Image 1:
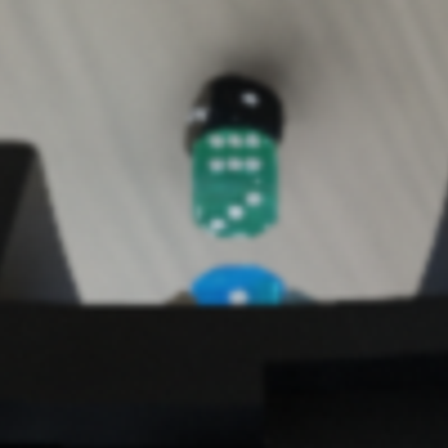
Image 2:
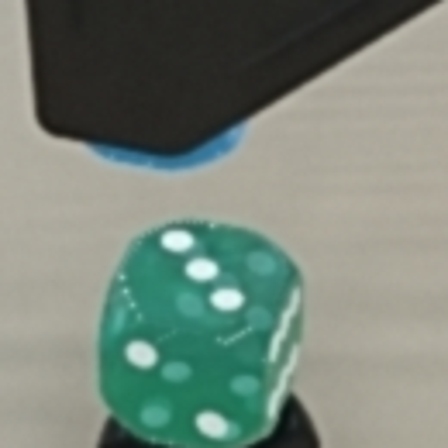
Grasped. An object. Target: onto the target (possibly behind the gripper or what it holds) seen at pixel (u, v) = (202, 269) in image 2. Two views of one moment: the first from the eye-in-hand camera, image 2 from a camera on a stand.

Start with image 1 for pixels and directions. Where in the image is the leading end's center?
(237, 291)
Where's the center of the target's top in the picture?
(235, 212)
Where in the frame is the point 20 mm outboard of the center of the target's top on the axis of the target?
(239, 303)
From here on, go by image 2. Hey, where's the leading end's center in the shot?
(162, 119)
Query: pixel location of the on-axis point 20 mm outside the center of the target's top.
(203, 73)
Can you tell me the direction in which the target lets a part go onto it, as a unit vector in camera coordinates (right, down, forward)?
[-0.06, 0.74, 0.67]
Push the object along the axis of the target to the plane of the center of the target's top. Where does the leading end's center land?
(162, 261)
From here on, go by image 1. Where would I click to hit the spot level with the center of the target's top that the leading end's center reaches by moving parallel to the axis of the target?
(235, 226)
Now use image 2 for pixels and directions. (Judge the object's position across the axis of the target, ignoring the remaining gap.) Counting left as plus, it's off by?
3.2 mm
